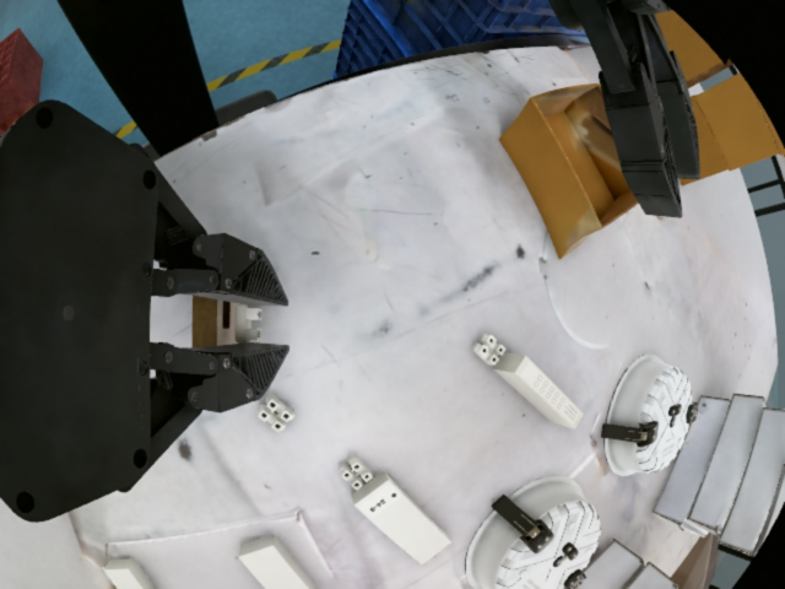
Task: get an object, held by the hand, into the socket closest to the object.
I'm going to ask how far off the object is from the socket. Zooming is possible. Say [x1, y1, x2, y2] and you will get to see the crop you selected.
[170, 250, 310, 390]
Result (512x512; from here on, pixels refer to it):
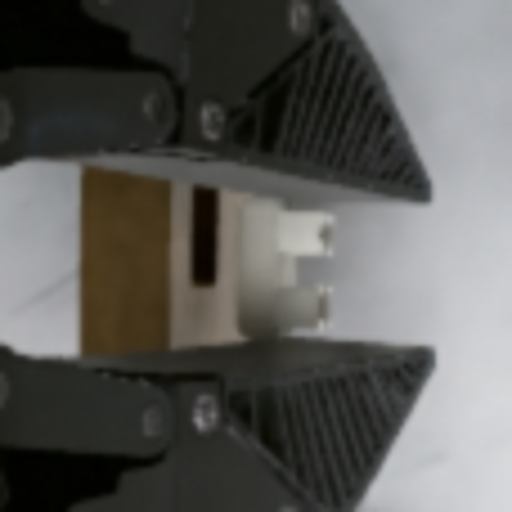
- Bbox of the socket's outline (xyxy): [190, 124, 221, 289]
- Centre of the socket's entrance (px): (205, 209)
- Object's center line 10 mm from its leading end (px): (303, 270)
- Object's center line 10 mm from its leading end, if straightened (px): (303, 269)
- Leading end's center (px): (244, 268)
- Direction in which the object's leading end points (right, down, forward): [-0.97, -0.03, -0.25]
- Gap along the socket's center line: 6.2 mm
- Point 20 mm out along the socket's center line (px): (324, 212)
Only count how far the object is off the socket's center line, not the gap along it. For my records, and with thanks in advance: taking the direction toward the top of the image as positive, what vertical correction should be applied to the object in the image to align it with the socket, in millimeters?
+9.3 mm
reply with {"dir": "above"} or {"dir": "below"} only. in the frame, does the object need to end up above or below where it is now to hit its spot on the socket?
{"dir": "above"}
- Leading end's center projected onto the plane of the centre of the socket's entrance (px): (208, 267)
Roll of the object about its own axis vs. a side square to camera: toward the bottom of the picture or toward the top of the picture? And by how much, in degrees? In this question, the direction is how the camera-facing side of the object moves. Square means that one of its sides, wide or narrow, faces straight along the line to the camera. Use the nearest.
0°
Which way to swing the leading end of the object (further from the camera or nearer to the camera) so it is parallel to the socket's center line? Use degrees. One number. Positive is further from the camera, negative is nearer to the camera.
0
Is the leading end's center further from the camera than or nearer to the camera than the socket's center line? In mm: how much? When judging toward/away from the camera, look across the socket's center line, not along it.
Hard to tell from this view: somewhere between 9.0 mm nearer and 6.0 mm further. A closer look or another angle would help.
